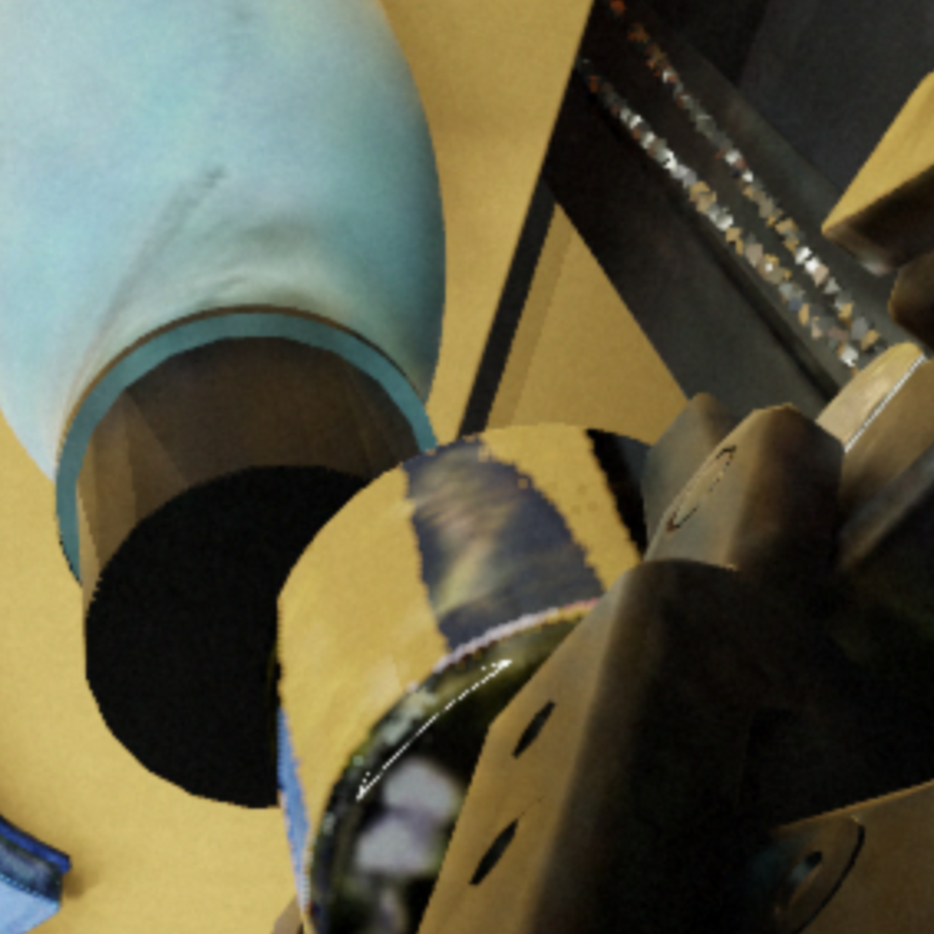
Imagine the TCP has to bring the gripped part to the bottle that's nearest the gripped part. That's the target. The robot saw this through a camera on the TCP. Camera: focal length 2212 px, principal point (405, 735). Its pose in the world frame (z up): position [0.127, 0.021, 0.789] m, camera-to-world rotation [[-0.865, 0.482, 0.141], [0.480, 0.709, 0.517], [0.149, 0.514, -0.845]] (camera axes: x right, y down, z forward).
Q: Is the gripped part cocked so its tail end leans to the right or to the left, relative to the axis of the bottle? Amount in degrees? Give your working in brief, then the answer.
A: Leading end at (523, 669)
10 mm back along its center line: (551, 737)
If it were straight, that would be at (551, 739)
The difference has a component of 0.1 px to the right
At about 14.33 px/mm, that's 0.1 / 14.33 = 0.0 mm
Its tail end leans asin(0.0 / 10) = 0° that way
Answer: 0 degrees

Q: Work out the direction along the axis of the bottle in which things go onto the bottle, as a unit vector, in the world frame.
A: [0.00, 0.00, -1.00]

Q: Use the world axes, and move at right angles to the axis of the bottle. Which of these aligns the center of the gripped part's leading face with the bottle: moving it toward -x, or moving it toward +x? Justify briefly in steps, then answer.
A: Move to the right ≈ -17.7 mm, along [-0.97, 0.25, 0.00]
Move further from the camera ≈ 6.6 mm, along [0.25, 0.97, 0.00]
x: -17.7 × -0.97 + 6.6 × 0.25 = 18.8 mm
Answer: +x

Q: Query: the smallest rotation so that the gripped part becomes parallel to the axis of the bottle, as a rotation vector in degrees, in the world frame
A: [-1, 0, 0]

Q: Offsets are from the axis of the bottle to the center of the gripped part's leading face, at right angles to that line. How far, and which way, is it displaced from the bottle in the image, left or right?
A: 17.7 mm right

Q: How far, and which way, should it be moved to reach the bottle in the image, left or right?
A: 17.7 mm left

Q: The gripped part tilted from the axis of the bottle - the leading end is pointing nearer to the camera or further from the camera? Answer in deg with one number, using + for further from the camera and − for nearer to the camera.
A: 1

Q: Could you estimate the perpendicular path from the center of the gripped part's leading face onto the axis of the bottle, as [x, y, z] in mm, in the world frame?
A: [18.8, 1.9, 0.0]

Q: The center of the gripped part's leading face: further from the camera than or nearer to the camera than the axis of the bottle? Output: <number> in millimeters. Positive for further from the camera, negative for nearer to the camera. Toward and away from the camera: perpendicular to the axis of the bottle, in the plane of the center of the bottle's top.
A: -6.6

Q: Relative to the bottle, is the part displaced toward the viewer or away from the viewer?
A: Toward the viewer
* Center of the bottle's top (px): (282, 645)
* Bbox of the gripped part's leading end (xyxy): [260, 422, 780, 887]
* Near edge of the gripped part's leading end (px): (462, 434)
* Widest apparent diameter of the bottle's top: 397 px
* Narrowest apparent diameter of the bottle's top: 344 px
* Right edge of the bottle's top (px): (472, 588)
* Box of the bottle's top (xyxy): [84, 463, 474, 809]
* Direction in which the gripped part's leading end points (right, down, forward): [-0.15, -0.50, 0.85]
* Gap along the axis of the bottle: 25.8 mm
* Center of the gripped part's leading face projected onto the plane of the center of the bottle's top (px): (463, 518)
